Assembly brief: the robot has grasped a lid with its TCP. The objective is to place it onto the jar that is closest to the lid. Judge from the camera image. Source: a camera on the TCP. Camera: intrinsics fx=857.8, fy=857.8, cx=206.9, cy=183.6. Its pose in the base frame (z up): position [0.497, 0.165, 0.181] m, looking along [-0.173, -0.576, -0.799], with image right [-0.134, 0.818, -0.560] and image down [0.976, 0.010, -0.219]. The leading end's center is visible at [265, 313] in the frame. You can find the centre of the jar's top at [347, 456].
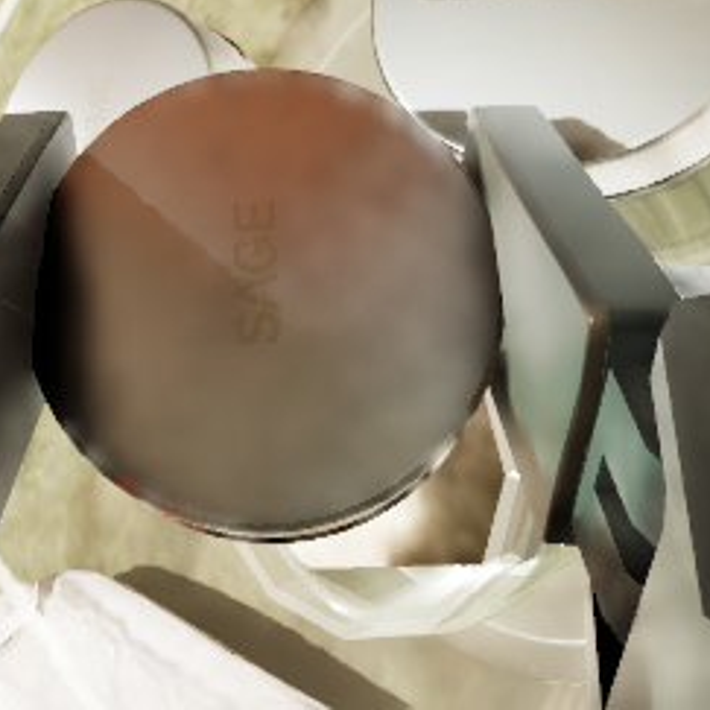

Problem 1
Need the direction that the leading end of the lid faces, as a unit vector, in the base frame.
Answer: [0.22, -0.42, -0.88]
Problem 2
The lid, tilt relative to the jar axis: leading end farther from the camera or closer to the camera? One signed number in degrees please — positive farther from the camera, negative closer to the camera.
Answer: 26
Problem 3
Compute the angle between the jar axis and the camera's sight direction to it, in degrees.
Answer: 25°
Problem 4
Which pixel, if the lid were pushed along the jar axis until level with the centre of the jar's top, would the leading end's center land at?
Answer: [331, 326]
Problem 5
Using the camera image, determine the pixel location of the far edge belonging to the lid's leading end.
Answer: [63, 286]
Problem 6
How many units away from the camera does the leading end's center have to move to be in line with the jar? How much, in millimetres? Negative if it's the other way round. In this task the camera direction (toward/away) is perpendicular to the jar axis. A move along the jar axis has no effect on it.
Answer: -2.5
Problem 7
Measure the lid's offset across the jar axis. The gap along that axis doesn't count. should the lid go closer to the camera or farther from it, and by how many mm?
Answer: closer to the camera, 2.5 mm
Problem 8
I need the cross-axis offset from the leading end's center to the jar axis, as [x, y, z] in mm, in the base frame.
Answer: [14.4, 3.8, 0.0]
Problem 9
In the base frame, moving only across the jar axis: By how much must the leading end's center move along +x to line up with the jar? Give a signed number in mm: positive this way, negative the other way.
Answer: 14.4
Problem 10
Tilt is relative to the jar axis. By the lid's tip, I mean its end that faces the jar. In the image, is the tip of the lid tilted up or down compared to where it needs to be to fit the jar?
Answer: down
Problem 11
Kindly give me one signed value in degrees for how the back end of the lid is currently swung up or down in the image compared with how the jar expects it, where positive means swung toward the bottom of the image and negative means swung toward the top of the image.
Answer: -10°
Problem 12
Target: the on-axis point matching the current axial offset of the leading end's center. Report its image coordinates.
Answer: [280, 462]
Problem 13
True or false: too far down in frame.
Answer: False
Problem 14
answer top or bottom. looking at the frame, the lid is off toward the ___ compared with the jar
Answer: top
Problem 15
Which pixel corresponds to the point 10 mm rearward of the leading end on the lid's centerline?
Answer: [259, 285]
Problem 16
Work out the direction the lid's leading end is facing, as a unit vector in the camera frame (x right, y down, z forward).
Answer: [0.13, 0.40, 0.91]
